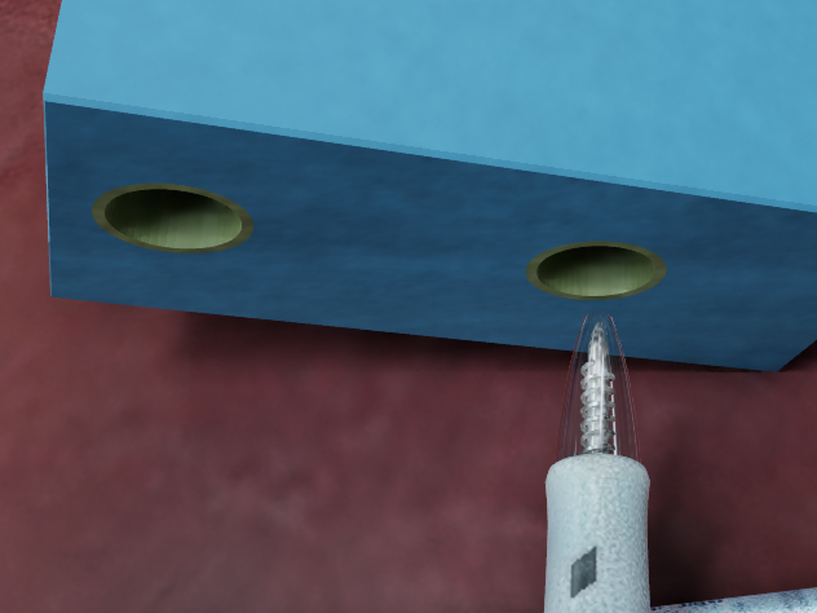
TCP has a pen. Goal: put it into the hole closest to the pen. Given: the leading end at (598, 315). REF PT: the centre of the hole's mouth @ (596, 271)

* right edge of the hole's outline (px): (655, 270)
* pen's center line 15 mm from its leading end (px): (598, 447)
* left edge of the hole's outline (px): (536, 273)
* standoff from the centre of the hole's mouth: 8 mm
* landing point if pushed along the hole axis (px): (596, 252)
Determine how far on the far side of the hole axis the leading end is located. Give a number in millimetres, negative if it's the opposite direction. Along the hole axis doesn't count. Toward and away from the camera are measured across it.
-5
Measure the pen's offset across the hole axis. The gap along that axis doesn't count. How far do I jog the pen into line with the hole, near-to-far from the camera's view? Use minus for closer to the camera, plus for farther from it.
+5 mm
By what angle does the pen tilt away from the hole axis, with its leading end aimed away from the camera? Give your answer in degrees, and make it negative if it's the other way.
+0.7
